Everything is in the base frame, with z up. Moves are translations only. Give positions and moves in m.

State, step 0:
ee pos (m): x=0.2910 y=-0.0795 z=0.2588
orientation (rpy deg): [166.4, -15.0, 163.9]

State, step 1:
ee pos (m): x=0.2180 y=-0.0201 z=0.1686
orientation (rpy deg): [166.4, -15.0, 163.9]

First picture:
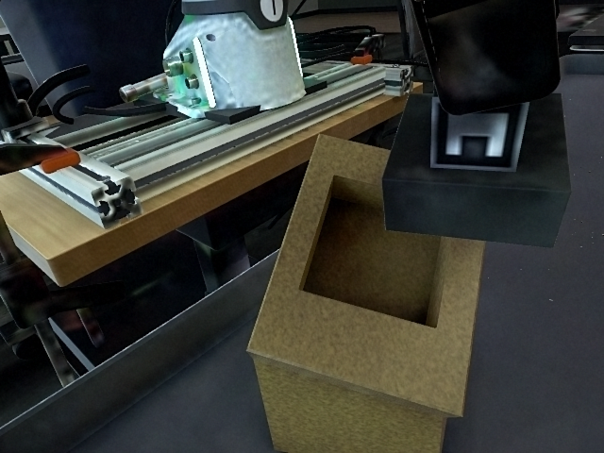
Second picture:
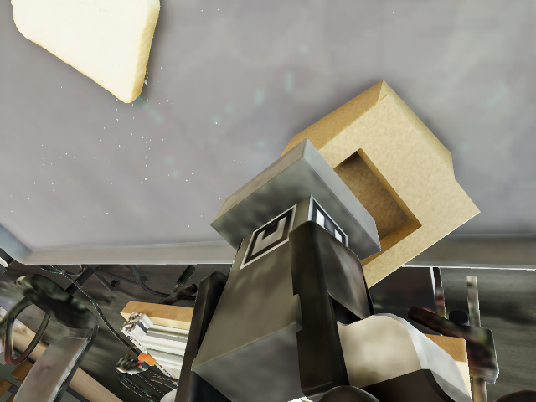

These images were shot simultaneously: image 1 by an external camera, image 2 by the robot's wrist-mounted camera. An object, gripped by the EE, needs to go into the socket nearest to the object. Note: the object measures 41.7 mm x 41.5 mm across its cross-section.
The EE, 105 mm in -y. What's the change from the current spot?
x=0.0000 y=-0.1050 z=0.0000
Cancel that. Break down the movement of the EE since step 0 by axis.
x=-0.0730 y=0.0594 z=-0.0902
